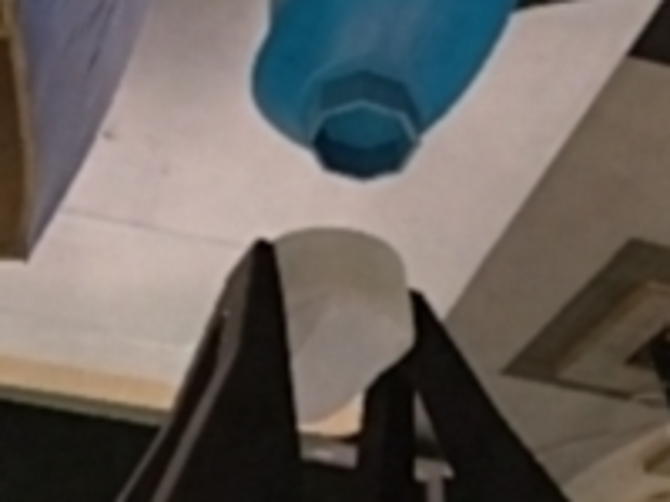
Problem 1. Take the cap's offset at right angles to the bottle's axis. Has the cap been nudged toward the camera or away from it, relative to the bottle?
Away from it

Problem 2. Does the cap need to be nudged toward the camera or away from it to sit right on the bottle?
Toward it

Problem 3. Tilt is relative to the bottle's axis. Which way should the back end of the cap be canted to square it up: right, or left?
It should be canted left.

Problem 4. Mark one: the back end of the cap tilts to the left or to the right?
right

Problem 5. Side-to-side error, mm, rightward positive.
-6.1 mm

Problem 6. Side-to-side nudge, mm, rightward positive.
6.1 mm
